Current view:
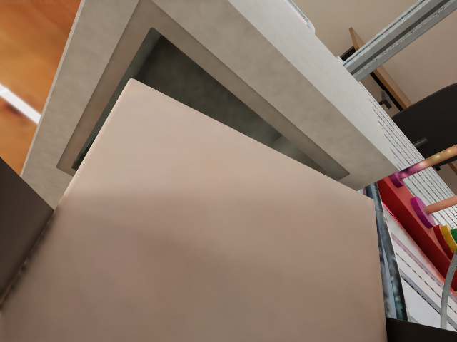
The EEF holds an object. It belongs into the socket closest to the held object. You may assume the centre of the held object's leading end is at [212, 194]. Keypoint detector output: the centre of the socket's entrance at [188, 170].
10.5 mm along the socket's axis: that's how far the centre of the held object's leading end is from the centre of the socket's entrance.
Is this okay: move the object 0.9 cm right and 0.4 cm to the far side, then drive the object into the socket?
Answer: No. That move goes the wrong way. Tilt the object's rear end 13° to the near side, pivoting on its leading end. Twist it 10° clockwise, as seen from its rear end. Move the object 0.9 cm left and 0.4 cm to the far side. Then guide it straight in.
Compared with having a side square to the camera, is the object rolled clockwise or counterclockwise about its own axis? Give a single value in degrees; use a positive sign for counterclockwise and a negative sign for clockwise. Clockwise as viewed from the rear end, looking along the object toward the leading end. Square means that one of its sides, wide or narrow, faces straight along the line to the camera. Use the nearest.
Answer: -19
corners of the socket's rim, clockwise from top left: [151, 26], [329, 173], [207, 240], [70, 167]
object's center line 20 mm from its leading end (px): [194, 264]
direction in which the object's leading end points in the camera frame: [0.19, -0.84, 0.51]
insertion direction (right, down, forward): [0.14, -0.70, 0.70]
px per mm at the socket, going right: 3.1
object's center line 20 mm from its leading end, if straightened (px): [197, 258]
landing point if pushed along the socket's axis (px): [218, 169]
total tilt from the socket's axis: 13°
